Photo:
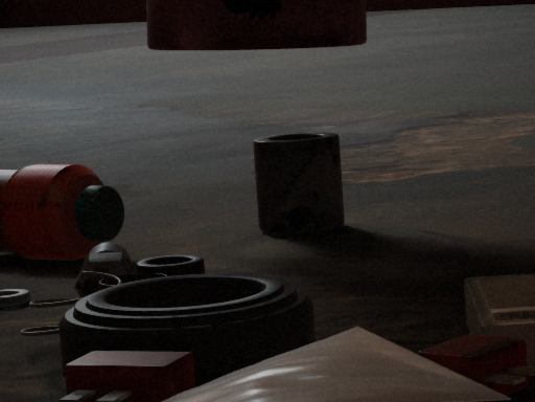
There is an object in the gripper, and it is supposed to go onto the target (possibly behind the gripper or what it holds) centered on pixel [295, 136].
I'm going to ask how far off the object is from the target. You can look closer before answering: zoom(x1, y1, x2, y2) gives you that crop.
zoom(100, 0, 430, 330)
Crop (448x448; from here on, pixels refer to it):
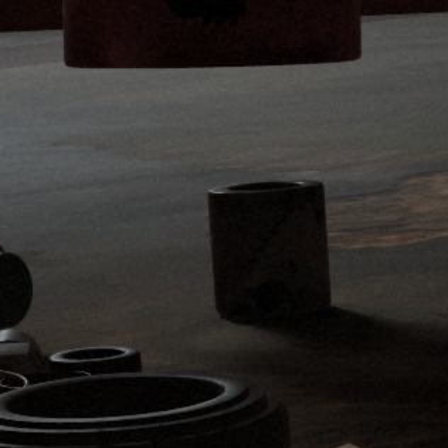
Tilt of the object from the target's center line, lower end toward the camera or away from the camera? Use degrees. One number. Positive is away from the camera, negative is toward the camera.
-1
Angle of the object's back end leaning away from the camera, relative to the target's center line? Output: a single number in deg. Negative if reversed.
+1
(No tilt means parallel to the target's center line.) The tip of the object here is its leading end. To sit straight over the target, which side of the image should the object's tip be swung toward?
Right
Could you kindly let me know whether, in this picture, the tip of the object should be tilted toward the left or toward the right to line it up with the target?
The tip should be tilted toward the right.
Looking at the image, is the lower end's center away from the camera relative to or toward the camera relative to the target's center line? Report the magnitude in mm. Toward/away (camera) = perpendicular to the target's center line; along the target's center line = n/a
Hard to tell from this view: probably between 4.0 mm toward and 10.0 mm away. I'd look again from closer, or from another side.
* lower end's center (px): (212, 63)
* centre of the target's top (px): (265, 185)
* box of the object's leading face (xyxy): [65, 57, 361, 68]
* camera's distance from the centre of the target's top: 62.4 cm
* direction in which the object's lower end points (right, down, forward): [0.02, 0.99, 0.11]
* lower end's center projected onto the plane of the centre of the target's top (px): (221, 188)
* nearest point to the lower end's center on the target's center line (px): (256, 60)
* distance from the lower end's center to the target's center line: 10.4 mm
